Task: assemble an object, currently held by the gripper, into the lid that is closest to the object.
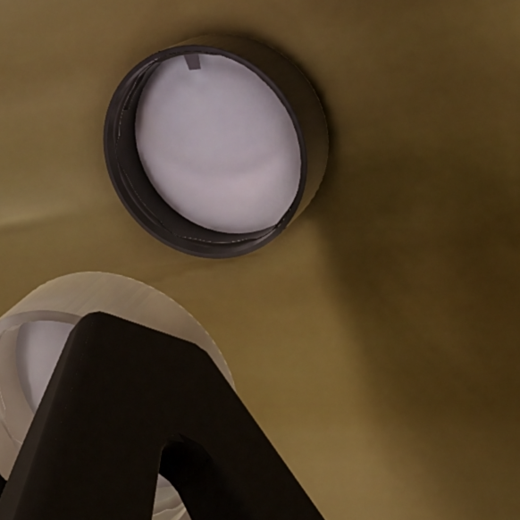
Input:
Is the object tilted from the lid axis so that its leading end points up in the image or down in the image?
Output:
up
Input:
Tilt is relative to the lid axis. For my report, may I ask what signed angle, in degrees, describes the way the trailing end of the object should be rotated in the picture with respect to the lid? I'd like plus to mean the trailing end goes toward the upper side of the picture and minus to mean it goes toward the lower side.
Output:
+2°
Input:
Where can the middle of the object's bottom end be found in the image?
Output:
[119, 383]
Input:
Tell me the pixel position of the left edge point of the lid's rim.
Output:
[106, 138]
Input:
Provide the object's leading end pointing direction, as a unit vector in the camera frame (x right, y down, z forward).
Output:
[0.48, -0.38, 0.79]
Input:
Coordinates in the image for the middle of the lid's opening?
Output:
[198, 156]
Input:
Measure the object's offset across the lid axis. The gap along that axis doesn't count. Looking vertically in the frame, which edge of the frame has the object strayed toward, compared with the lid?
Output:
The bottom edge
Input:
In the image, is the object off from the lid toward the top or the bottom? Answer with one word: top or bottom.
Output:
bottom
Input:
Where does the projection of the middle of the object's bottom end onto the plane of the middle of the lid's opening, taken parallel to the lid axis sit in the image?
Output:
[320, 190]
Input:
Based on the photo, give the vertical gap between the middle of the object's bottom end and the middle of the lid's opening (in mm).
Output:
74 mm
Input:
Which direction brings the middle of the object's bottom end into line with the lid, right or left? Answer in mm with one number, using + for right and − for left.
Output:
-24
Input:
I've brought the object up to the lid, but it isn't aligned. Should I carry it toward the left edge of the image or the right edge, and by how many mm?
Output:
The left edge, 24 mm
